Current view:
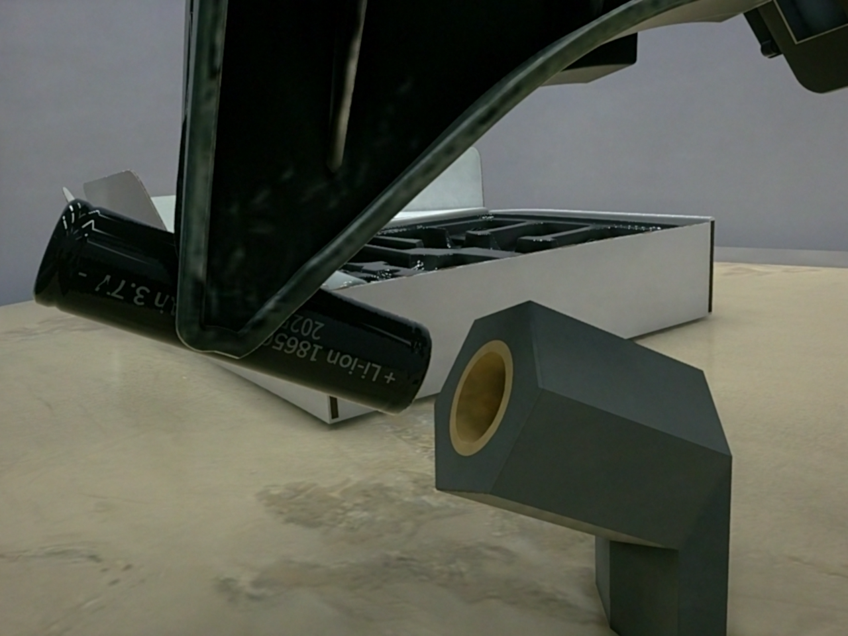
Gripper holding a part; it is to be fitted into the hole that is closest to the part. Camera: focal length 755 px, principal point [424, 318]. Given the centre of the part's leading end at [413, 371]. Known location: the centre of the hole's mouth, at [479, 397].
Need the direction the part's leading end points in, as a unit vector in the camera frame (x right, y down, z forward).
[0.87, 0.33, 0.35]
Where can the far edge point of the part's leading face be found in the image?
[398, 366]
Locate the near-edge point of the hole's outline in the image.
[500, 404]
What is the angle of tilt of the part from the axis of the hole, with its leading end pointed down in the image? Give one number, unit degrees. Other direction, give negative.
0
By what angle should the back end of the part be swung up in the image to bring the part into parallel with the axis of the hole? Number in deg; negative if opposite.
0
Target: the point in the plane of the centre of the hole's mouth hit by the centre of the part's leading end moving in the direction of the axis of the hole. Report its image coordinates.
[494, 399]
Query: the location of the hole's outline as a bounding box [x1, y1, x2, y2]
[455, 351, 505, 443]
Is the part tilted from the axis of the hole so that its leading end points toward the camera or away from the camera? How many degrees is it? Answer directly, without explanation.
1 degree away
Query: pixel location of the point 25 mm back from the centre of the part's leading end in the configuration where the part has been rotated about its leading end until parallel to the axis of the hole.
[292, 329]
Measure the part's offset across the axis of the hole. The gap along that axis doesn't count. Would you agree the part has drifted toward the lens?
Yes
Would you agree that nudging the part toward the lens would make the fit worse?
Yes
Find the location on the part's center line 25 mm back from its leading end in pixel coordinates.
[293, 329]
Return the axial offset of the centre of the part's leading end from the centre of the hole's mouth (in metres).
0.0184
